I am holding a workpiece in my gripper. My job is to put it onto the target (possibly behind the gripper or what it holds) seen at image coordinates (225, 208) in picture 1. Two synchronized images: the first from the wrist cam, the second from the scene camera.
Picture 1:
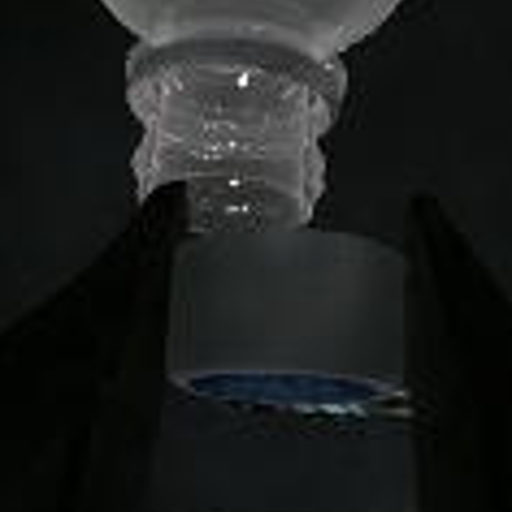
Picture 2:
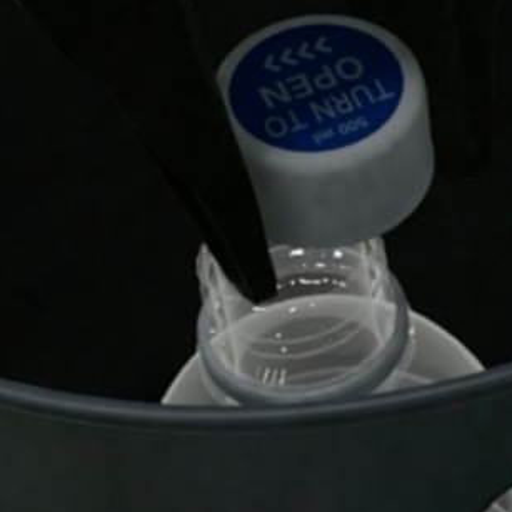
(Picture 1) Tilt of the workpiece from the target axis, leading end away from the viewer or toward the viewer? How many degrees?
4° toward

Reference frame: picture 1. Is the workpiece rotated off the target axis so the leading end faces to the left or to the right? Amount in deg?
0°

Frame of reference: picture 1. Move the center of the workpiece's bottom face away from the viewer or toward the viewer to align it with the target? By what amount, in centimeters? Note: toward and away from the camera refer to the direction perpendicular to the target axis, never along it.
0.33 cm away

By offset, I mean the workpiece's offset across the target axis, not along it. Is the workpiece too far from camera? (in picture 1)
No
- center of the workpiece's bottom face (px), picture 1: [288, 261]
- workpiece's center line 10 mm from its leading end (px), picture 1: [285, 337]
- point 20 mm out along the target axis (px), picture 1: [214, 351]
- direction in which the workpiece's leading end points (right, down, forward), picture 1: [0.05, -0.89, 0.46]
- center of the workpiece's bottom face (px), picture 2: [325, 166]
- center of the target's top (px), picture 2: [287, 246]
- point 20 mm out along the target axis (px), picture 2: [269, 147]
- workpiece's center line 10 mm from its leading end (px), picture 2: [319, 118]
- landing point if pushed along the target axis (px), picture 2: [332, 207]
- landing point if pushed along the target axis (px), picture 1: [291, 203]

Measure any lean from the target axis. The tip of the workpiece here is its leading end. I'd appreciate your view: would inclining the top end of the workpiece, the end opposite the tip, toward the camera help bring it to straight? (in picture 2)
No
